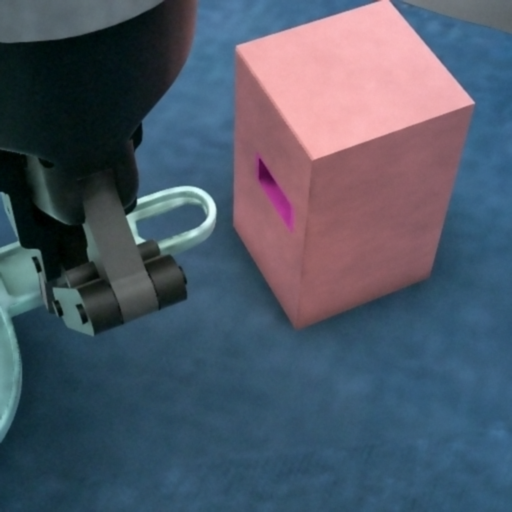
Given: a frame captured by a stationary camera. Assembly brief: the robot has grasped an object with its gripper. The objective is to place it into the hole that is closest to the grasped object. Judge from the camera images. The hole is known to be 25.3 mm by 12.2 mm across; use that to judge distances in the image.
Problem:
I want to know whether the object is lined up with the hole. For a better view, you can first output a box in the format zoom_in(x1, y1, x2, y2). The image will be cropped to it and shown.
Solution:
zoom_in(80, 40, 340, 300)
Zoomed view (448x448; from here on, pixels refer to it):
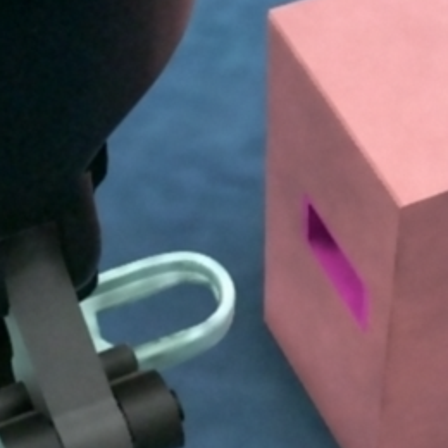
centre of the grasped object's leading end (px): (230, 285)
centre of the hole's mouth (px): (334, 262)
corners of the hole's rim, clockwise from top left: (308, 201), (364, 286), (361, 325), (307, 240)
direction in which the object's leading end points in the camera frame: [0.89, -0.36, 0.27]
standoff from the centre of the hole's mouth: 21.0 mm
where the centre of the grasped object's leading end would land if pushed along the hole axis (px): (322, 252)
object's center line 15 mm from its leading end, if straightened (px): (162, 309)
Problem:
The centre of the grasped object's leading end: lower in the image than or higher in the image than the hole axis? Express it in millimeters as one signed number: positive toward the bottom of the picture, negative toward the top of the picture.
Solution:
-2.8
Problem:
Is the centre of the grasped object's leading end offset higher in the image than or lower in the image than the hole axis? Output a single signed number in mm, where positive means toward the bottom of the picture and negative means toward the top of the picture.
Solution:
-2.8
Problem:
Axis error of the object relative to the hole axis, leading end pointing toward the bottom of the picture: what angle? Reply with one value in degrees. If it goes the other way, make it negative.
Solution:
-1
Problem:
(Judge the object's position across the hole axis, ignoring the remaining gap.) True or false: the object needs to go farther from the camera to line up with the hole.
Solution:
False
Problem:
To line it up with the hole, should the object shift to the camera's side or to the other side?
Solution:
the camera's side
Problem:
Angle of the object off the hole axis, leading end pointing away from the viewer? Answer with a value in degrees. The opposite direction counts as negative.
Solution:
-1
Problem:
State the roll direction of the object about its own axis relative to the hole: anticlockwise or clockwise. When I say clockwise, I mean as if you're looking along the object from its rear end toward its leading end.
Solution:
clockwise
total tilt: 1 deg
